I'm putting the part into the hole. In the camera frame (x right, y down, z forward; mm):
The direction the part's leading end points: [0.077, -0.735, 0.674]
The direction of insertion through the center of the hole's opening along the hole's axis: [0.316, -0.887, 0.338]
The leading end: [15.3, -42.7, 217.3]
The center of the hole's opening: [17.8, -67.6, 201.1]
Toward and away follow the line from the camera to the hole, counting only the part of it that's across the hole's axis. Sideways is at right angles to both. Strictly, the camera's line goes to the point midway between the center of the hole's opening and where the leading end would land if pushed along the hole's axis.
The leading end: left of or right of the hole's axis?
right

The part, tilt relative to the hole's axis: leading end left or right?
left

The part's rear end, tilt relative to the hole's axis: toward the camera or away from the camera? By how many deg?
toward, 23.5°

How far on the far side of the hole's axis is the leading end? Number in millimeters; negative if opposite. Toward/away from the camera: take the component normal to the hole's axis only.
23
